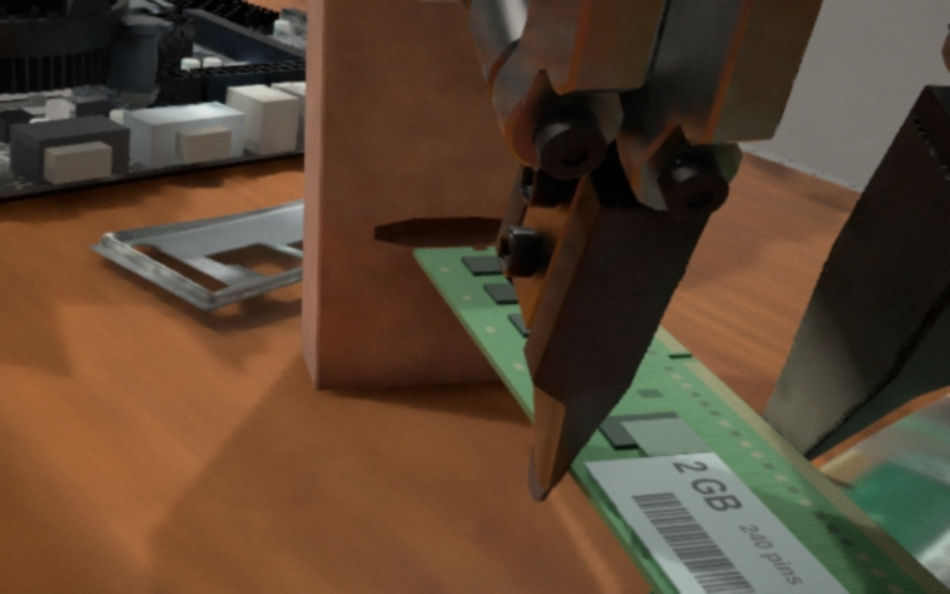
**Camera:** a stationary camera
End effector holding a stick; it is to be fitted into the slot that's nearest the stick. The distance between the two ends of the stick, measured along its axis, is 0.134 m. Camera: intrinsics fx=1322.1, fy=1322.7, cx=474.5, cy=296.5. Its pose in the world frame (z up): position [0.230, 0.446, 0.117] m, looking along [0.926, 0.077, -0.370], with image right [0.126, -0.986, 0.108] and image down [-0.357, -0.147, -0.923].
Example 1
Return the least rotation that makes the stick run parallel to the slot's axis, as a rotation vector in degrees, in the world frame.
[1, -3, 0]
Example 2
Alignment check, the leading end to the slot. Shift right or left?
left
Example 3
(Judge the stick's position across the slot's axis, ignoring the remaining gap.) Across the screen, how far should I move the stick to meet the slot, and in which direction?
2.7 mm to the left
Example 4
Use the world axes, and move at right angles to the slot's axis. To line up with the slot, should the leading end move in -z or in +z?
-z
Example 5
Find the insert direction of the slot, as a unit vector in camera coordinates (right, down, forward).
[-0.25, -0.39, 0.89]
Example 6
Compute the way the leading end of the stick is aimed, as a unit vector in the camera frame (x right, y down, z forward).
[-0.25, -0.34, 0.91]
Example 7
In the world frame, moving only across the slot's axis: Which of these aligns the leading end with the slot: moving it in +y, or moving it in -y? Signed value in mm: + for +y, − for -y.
+2.3
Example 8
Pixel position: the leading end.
(493, 249)
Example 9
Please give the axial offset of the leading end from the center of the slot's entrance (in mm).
15.1 mm
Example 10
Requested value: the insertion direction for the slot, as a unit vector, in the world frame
[0.93, 0.38, 0.00]
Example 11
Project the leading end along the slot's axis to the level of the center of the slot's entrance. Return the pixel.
(472, 221)
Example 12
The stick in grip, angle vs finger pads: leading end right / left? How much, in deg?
right, 0.7°
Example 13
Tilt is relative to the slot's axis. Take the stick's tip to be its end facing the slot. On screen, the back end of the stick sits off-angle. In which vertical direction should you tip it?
Down
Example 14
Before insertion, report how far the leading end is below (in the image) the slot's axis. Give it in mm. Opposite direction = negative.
-1.8
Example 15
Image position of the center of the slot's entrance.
(458, 231)
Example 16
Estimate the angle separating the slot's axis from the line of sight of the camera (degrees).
24.8°
